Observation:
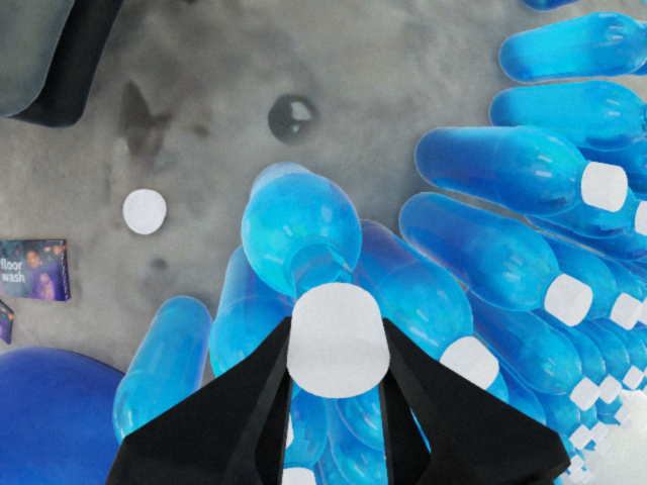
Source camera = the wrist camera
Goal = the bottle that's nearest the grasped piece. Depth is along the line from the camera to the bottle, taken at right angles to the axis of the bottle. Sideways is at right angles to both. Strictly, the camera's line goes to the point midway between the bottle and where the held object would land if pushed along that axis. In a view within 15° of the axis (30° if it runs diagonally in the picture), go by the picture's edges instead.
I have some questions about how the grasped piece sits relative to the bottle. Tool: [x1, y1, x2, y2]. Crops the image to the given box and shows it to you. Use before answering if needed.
[210, 210, 390, 390]
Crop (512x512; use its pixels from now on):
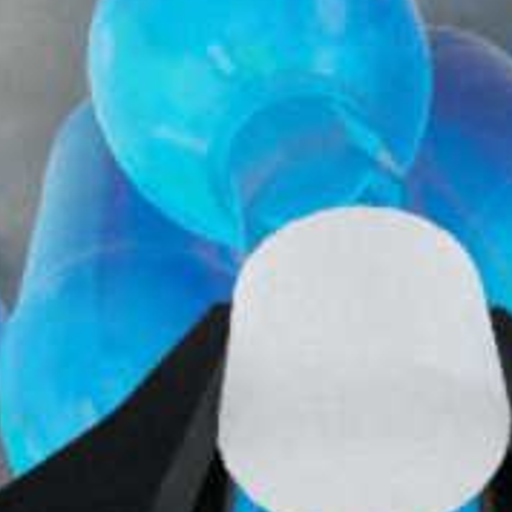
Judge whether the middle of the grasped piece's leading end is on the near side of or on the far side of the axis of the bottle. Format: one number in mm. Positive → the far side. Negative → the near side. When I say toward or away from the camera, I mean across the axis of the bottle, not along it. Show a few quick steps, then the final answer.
Leading end at (358, 309), bottle at (329, 228)
Gap along the axis ≈ 18.4 mm
Pushed straight on, it lands at (329, 243)
Its miss has a component of 14.0 px to the far side
Scale that way ≈ 6.23 px/mm
Offset = 14.0 / 6.23 = 2.2 mm
=> +2.2
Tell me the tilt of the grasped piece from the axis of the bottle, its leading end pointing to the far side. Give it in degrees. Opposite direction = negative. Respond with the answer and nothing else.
-5
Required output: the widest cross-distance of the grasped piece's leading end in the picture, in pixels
249
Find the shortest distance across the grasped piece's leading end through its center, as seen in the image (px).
189
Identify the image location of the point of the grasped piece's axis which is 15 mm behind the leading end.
(362, 395)
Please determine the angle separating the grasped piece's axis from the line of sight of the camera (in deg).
40
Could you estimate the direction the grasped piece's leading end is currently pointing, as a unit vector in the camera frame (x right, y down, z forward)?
[0.00, -0.44, 0.90]
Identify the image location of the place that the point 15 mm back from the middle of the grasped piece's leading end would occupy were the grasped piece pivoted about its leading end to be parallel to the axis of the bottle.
(388, 378)
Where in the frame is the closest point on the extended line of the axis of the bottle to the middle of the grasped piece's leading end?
(358, 292)
